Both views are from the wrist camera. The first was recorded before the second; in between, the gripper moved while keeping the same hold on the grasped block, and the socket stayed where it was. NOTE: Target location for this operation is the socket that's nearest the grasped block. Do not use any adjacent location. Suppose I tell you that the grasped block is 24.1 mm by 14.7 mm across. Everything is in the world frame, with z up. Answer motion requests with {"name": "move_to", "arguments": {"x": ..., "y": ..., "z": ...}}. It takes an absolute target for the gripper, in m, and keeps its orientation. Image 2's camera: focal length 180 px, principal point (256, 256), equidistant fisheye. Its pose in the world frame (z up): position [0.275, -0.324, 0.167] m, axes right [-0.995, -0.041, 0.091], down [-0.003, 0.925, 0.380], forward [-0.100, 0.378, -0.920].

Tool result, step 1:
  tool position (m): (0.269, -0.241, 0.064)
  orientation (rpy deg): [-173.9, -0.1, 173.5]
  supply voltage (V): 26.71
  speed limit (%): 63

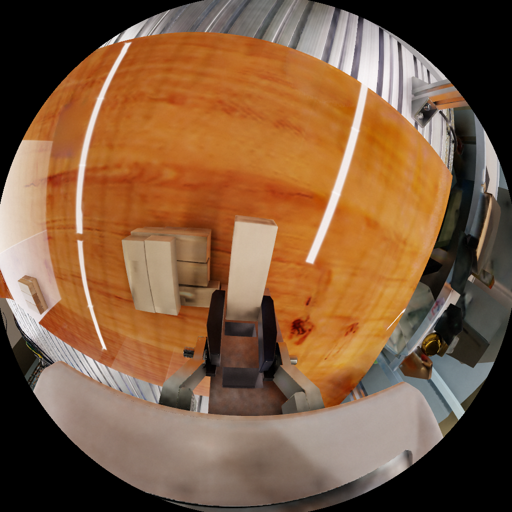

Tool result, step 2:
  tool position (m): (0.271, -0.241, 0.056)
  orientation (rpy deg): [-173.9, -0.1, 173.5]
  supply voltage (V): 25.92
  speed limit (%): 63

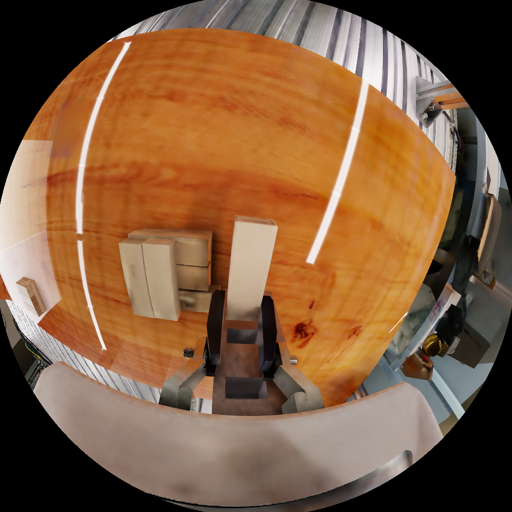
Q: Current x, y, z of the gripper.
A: (0.271, -0.241, 0.056)

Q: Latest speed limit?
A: 63%

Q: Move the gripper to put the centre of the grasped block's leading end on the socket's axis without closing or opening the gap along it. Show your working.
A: Now at (0.271, -0.241, 0.056)
Move by (-0.002, 0.000, 0.011)
x: 0.271 - 0.002 = 0.269
y: -0.241 + 0.000 = -0.241
z: 0.056 + 0.011 = 0.067
So: {"name": "move_to", "arguments": {"x": 0.269, "y": -0.241, "z": 0.067}}

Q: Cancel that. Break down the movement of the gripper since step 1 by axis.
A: (0.002, 0.000, -0.008)
